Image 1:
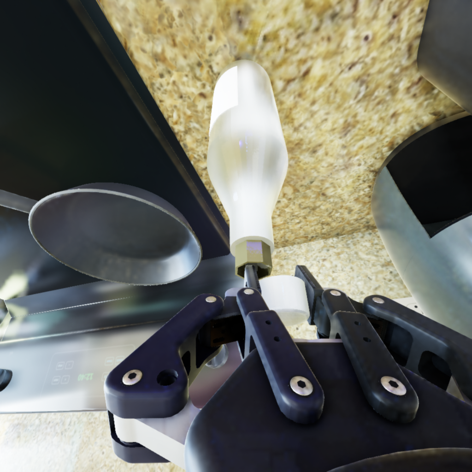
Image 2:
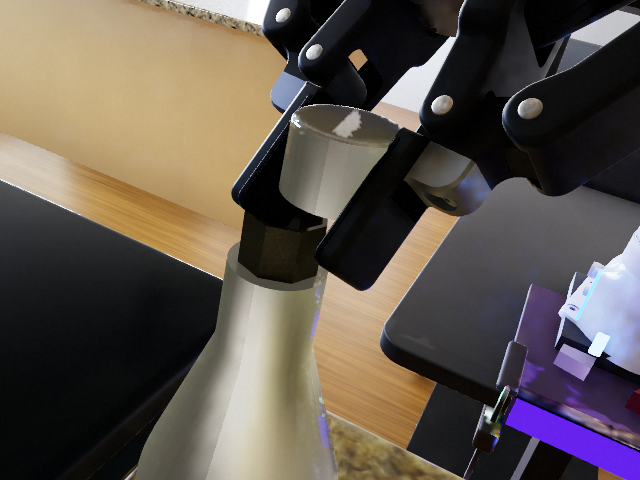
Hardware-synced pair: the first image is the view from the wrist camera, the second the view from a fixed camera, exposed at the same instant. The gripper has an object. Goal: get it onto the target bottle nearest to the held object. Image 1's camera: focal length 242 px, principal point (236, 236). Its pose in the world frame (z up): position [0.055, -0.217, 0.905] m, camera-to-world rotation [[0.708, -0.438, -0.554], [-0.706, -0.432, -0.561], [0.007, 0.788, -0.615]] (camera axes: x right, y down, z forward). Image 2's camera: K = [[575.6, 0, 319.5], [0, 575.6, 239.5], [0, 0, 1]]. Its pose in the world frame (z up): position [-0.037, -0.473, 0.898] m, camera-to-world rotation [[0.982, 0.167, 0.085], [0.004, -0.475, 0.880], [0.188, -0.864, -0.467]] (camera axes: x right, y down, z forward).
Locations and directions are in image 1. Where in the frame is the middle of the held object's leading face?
(279, 287)
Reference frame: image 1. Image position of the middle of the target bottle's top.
(253, 271)
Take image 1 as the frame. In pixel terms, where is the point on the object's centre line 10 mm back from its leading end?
(281, 302)
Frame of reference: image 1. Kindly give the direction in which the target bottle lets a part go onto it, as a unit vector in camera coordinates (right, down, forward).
[-0.01, -0.79, 0.62]
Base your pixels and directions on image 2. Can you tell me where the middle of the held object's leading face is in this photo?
(336, 194)
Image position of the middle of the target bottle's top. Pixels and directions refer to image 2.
(287, 210)
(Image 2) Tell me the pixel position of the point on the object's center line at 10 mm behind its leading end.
(344, 159)
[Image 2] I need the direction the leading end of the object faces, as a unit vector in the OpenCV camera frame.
[-0.18, 0.86, 0.48]
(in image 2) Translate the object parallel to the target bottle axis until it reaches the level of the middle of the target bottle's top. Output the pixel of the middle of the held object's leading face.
(327, 233)
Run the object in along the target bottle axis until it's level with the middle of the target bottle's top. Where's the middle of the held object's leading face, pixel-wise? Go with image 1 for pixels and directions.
(277, 270)
